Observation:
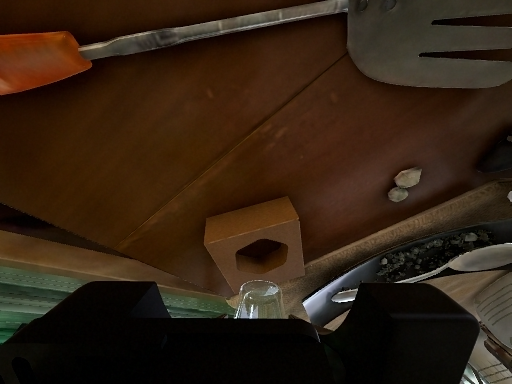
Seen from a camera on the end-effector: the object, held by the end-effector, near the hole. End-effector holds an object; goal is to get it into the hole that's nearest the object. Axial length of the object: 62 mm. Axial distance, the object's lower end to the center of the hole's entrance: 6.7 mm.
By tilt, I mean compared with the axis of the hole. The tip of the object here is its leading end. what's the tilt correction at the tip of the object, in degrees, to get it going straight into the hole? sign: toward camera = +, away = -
-4°
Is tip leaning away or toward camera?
toward
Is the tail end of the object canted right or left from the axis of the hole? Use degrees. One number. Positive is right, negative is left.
-13
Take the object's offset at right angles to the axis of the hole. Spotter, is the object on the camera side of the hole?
No
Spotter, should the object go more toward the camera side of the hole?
Yes
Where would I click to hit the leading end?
[260, 288]
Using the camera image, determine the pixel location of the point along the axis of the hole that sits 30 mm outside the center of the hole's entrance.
[270, 296]
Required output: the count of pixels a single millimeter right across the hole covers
1.2
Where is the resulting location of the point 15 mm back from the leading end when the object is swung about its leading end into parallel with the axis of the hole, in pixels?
[264, 307]
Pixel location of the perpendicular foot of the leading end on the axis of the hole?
[263, 265]
